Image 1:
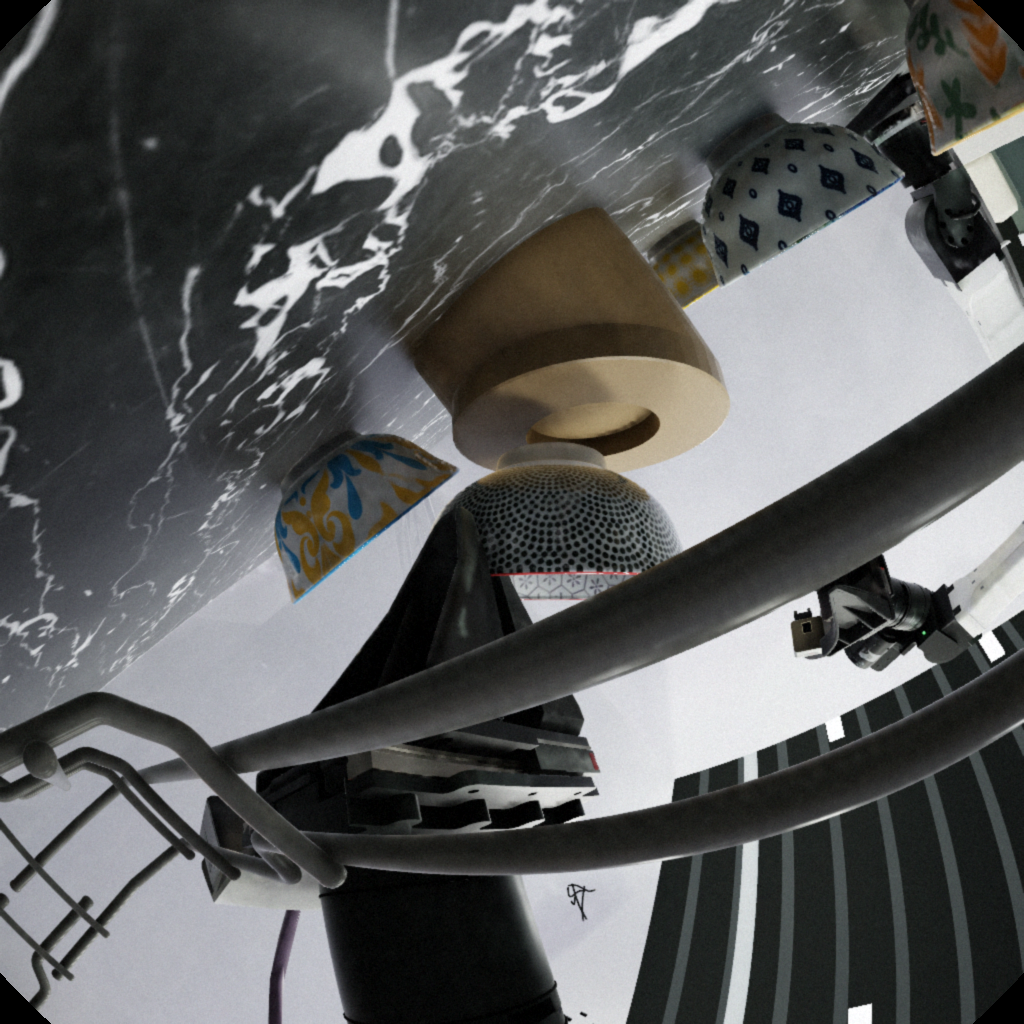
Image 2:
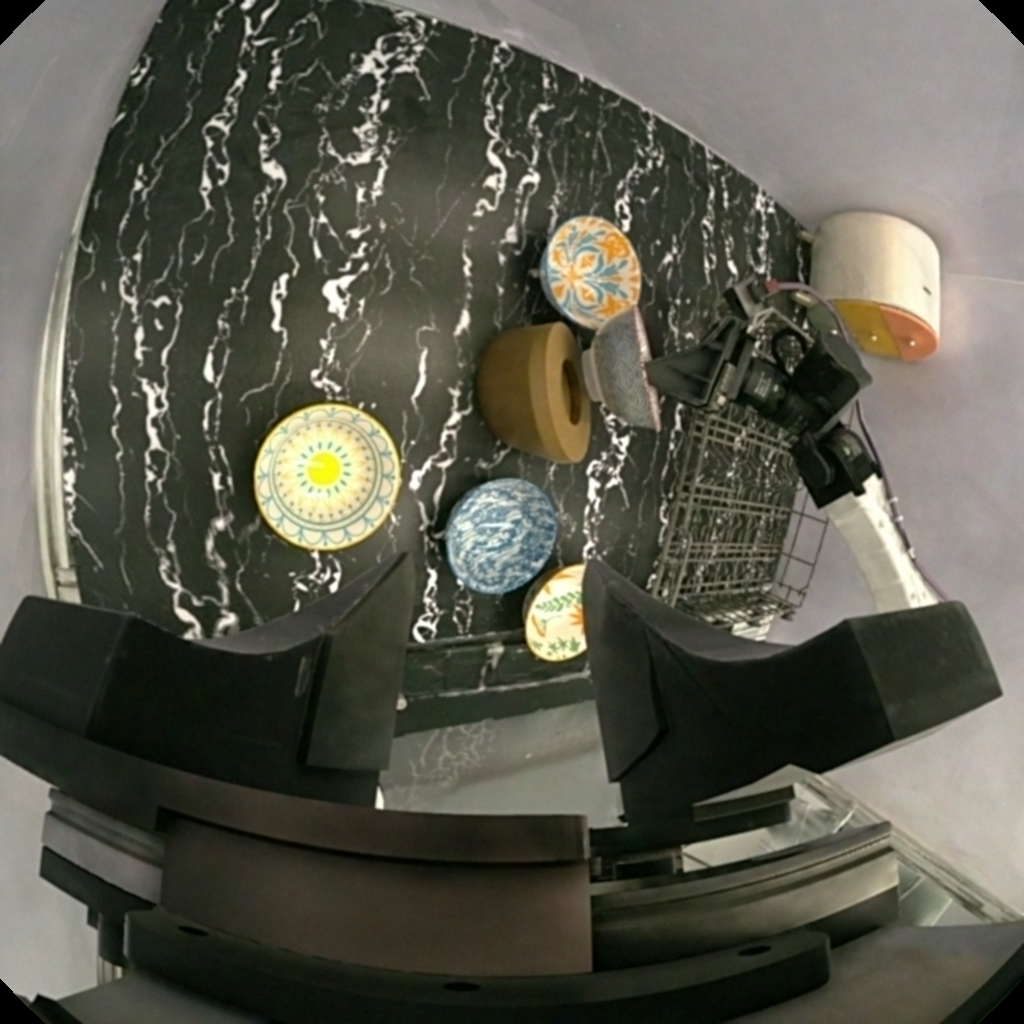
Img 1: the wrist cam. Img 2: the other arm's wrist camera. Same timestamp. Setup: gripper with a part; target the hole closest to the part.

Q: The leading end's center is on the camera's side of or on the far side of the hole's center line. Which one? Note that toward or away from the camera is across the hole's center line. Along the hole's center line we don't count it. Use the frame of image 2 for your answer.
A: far side
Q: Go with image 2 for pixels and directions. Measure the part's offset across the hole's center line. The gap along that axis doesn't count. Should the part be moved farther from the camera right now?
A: No
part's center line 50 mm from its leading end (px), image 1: (553, 572)
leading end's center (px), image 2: (588, 376)
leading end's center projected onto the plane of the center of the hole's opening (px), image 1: (548, 433)
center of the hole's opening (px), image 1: (593, 434)
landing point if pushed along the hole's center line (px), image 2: (574, 377)
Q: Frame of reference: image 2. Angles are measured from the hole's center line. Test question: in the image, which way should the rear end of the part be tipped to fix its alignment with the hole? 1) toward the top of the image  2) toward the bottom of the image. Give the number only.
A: 2
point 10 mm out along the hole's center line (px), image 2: (582, 390)
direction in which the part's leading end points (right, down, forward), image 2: [-0.92, 0.10, 0.38]
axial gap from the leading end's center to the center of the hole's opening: 1.39 cm
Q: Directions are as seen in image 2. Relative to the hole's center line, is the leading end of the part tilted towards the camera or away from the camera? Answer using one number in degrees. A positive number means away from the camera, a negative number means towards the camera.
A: -3.0
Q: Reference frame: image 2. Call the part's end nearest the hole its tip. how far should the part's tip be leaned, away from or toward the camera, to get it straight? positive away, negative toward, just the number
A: +3.0°
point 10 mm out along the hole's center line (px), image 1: (596, 453)
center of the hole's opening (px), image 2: (571, 391)
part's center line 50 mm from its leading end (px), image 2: (640, 367)
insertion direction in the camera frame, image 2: [-0.91, 0.03, 0.42]
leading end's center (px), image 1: (551, 461)
